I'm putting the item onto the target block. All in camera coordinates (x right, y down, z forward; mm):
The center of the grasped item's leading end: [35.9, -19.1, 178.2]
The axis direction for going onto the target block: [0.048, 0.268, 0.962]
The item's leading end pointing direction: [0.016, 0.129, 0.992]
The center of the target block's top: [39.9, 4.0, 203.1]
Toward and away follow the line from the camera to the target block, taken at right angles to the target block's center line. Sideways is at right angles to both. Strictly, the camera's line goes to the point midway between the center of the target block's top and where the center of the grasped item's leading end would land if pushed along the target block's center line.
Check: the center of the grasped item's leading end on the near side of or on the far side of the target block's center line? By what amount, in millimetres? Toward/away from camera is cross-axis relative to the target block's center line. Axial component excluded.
far side, 13 mm

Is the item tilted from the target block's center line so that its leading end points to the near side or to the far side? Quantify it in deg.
far side, 7°

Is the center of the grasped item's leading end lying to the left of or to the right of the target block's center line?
left

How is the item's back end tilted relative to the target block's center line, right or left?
right
